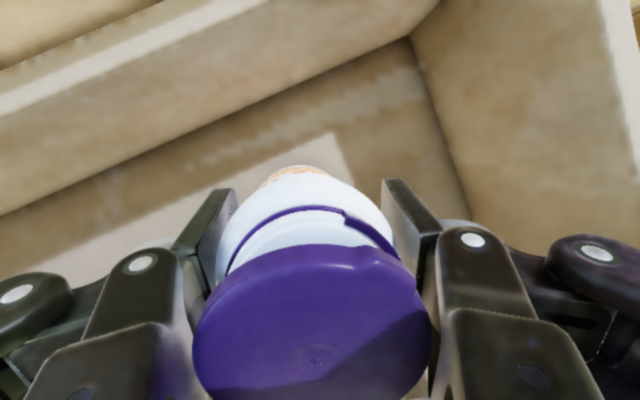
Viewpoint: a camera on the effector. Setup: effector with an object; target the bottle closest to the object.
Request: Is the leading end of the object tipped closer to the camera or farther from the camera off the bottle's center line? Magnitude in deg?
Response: 15 degrees closer

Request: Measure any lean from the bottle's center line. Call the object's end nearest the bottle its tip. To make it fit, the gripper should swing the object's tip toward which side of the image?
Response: Left

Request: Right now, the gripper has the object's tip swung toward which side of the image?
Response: Right
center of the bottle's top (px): (316, 311)
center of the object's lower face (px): (316, 335)
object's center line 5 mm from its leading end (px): (318, 361)
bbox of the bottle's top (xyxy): [226, 225, 399, 389]
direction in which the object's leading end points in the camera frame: [-0.07, -0.41, 0.91]
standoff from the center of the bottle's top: 7.6 mm
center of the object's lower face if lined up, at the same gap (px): (320, 334)
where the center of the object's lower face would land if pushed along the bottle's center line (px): (313, 311)
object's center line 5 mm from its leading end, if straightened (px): (319, 355)
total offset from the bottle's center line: 0.7 mm
